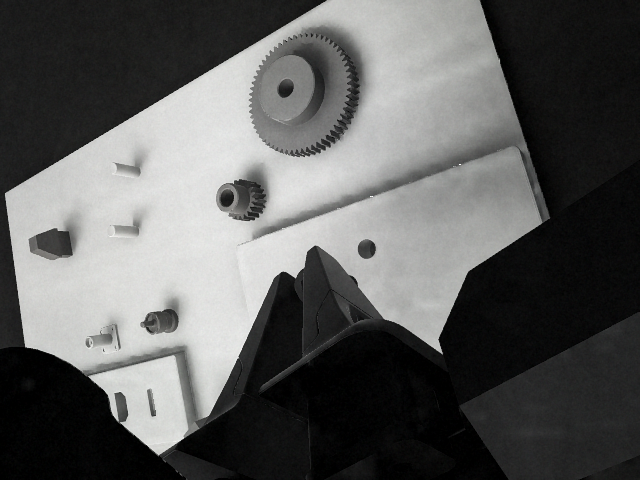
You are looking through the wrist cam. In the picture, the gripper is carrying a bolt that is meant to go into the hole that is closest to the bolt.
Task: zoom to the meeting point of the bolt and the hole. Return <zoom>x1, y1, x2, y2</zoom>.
<zoom>320, 220, 440, 340</zoom>
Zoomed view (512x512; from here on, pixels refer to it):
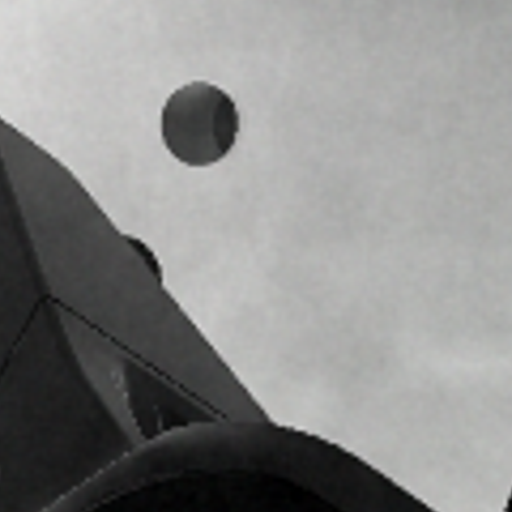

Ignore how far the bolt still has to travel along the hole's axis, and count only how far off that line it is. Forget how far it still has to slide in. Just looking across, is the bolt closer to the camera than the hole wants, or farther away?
closer

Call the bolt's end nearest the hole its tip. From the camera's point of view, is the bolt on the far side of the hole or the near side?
The near side

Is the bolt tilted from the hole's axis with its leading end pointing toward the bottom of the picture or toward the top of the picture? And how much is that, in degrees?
Can't tell exactly from this view: probably between 10.0 deg up and 23.0 deg down. I'd look again from closer, or from another side.

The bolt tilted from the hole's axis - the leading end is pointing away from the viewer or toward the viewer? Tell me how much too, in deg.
Can't tell exactly from this view: somewhere between 7.0 deg toward and 26.0 deg away. A closer look or another angle would help.

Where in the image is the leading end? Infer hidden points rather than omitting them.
[121, 279]

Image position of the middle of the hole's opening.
[198, 123]

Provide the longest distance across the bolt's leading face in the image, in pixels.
93

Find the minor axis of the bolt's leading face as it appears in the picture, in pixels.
81

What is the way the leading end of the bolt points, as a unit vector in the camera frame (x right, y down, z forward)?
[0.50, 0.09, 0.86]

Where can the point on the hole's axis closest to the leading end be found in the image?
[14, 116]

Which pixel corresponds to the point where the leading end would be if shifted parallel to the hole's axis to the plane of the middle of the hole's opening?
[293, 260]
